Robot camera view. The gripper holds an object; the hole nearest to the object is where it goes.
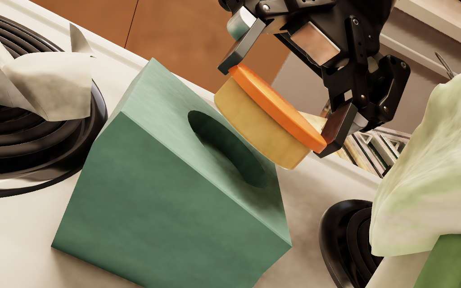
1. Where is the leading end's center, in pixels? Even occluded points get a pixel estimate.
(252, 133)

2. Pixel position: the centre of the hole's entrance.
(228, 148)

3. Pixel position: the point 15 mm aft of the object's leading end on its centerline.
(268, 116)

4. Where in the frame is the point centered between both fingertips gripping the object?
(271, 119)

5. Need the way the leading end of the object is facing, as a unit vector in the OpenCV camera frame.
[-0.66, 0.72, 0.20]

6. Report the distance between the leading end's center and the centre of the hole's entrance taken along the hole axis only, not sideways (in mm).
20.2 mm

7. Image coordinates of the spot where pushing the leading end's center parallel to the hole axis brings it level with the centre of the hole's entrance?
(230, 155)

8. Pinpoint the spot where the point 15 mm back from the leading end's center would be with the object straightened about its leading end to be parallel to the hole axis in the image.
(268, 117)

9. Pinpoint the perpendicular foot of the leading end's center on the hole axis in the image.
(249, 126)

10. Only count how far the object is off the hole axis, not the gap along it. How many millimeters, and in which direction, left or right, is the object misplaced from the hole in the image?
4.4 mm, right

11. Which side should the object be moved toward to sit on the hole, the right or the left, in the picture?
left

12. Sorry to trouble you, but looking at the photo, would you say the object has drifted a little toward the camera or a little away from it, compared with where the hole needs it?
toward

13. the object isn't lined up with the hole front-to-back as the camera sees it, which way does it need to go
back, away from the camera

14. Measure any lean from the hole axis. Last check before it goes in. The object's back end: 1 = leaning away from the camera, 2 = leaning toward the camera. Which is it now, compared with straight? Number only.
1

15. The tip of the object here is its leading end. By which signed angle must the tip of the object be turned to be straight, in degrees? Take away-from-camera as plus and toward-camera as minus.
+4°

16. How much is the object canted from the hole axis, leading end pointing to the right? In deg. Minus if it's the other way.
1

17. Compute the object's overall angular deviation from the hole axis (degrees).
5 degrees
